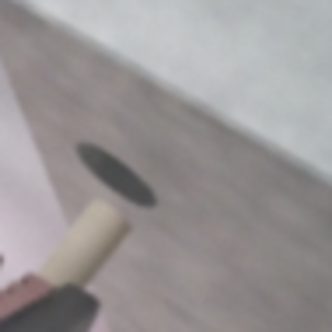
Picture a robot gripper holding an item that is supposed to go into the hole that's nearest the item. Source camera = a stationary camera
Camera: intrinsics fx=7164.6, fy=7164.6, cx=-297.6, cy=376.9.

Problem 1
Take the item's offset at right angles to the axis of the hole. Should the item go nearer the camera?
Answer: No
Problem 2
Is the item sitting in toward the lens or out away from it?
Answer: in
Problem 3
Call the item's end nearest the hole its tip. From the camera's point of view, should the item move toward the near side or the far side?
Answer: Toward the far side.
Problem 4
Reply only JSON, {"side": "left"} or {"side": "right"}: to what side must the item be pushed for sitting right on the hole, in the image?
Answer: {"side": "left"}
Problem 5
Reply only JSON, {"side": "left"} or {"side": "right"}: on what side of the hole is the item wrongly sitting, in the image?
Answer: {"side": "right"}
